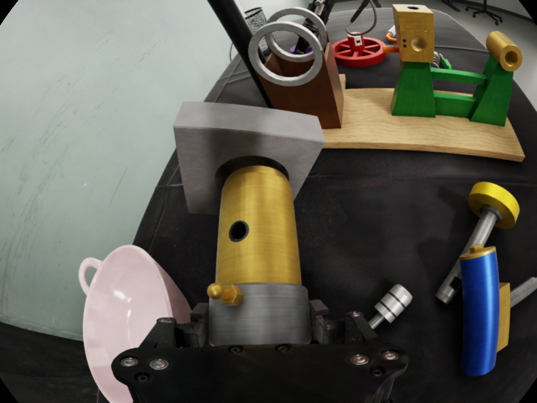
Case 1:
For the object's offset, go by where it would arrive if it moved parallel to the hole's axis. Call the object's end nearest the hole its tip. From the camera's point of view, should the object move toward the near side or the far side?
Toward the near side.
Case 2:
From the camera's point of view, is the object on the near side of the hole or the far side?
The far side.
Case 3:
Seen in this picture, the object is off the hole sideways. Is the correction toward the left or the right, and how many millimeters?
Toward the left, 3.6 mm
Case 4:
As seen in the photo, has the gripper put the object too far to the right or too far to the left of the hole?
It has put it too far to the right.
